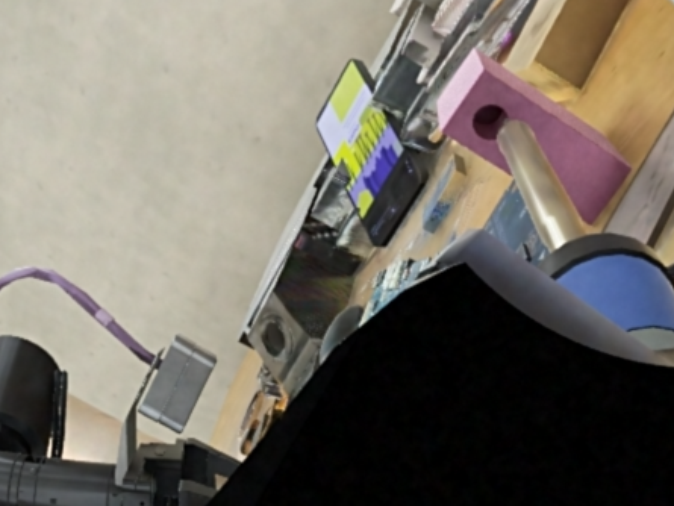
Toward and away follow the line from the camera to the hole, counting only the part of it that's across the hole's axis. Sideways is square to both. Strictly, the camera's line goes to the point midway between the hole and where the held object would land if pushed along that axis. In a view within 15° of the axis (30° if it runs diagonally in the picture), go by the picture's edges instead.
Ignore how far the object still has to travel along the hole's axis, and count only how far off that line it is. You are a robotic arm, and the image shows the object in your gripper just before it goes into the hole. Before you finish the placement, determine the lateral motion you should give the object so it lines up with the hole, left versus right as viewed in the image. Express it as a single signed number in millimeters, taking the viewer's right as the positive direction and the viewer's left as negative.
-4.5 mm

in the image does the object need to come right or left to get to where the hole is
left

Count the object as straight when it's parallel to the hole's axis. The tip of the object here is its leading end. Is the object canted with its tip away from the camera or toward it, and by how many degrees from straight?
Tip toward the camera, 4°

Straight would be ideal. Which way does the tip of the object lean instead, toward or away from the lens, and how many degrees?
Toward the lens, 4°
